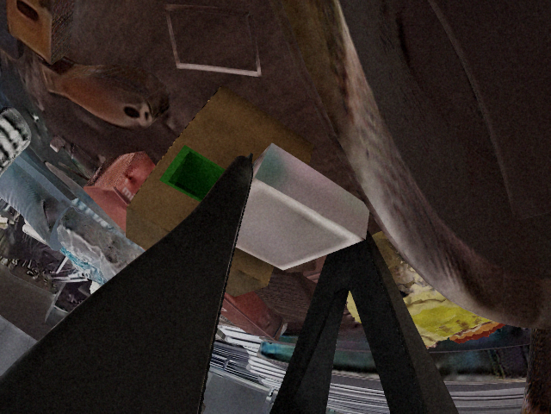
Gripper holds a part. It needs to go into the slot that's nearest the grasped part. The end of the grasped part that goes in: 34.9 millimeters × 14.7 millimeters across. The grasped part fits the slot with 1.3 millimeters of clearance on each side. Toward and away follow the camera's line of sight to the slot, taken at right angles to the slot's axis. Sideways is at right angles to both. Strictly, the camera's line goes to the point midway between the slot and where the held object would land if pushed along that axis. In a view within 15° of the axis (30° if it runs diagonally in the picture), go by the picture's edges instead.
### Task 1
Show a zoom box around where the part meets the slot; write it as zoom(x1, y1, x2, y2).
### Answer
zoom(130, 80, 440, 390)
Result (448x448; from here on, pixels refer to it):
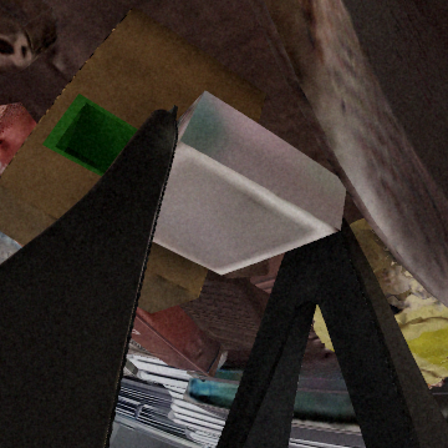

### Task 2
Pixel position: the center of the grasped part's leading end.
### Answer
(174, 228)

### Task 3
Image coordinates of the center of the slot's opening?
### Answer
(129, 158)

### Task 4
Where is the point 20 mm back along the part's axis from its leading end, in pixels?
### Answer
(210, 204)

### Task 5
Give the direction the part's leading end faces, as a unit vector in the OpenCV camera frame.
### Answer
[-0.49, 0.36, 0.79]

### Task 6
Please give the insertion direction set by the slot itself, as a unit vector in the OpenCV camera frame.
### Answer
[-0.48, 0.39, 0.79]

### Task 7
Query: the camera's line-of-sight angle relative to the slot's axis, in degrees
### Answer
33

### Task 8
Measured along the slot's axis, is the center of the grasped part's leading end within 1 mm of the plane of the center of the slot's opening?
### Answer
Yes

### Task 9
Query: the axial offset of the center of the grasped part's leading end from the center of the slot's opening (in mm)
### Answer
0.0

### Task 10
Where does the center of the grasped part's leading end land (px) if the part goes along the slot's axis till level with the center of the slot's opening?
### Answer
(174, 228)

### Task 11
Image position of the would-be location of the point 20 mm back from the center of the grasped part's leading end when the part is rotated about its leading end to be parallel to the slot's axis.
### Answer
(209, 201)

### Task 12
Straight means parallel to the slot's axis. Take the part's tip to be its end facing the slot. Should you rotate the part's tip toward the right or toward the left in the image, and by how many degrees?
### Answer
Toward the right, 2°

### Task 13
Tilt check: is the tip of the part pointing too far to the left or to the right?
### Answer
left

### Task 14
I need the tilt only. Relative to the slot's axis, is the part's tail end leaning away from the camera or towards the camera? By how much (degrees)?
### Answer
1 degree towards

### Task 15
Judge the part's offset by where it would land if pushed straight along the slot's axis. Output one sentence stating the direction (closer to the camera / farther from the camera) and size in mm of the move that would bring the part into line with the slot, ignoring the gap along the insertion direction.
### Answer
Move it 5.8 mm farther from the camera.

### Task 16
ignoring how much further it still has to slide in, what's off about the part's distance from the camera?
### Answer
it's too close

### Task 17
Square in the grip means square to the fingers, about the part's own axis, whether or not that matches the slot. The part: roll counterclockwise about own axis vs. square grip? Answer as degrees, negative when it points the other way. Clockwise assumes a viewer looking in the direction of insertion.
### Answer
-4
